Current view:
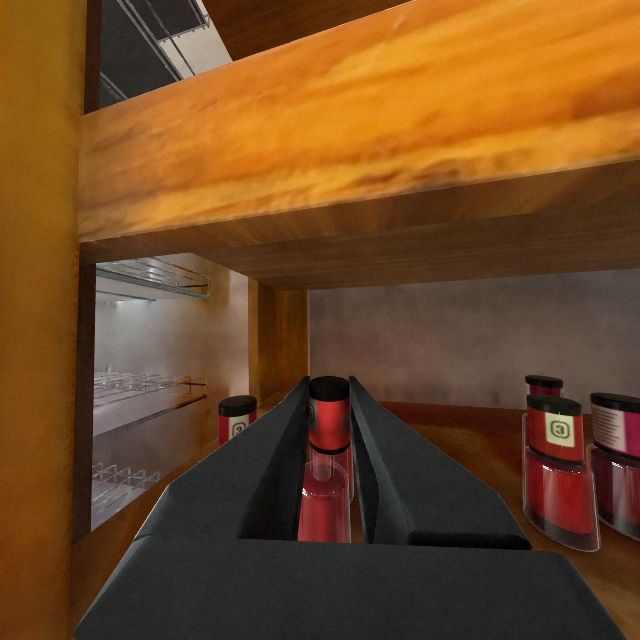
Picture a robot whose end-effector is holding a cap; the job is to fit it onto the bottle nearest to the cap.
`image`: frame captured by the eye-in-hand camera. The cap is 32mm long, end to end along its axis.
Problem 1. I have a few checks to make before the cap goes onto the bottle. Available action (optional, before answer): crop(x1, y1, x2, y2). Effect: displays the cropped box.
crop(300, 360, 420, 480)
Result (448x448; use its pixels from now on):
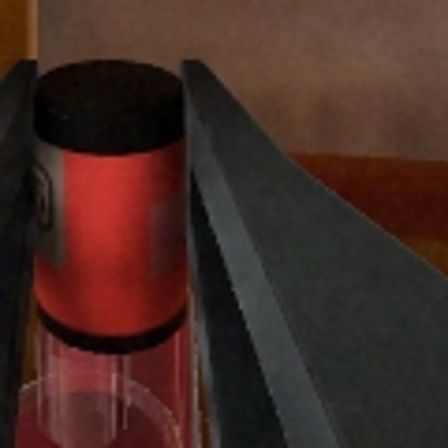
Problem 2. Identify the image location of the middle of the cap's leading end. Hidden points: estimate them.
[111, 301]
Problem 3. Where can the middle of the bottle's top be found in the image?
[82, 332]
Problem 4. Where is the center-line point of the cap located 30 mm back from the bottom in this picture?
[109, 95]
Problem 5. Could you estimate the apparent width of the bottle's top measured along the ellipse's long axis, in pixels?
92 px
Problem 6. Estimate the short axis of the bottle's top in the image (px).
54 px
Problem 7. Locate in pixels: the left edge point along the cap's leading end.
[35, 301]
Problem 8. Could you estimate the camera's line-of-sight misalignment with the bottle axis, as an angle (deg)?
60 degrees
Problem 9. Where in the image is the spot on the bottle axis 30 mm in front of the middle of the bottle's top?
[79, 120]
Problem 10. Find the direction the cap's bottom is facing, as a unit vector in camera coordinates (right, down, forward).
[0.01, 1.00, 0.06]
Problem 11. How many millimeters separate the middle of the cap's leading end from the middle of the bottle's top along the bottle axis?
4.5 mm
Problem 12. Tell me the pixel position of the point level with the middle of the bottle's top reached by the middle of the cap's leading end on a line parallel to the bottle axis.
[111, 333]
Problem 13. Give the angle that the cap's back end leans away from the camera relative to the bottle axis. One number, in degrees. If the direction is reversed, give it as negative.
-6
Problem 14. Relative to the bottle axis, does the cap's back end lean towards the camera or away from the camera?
Towards
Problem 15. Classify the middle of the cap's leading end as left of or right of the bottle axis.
Right
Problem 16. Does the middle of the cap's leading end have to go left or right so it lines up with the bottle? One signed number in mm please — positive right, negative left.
-4.2
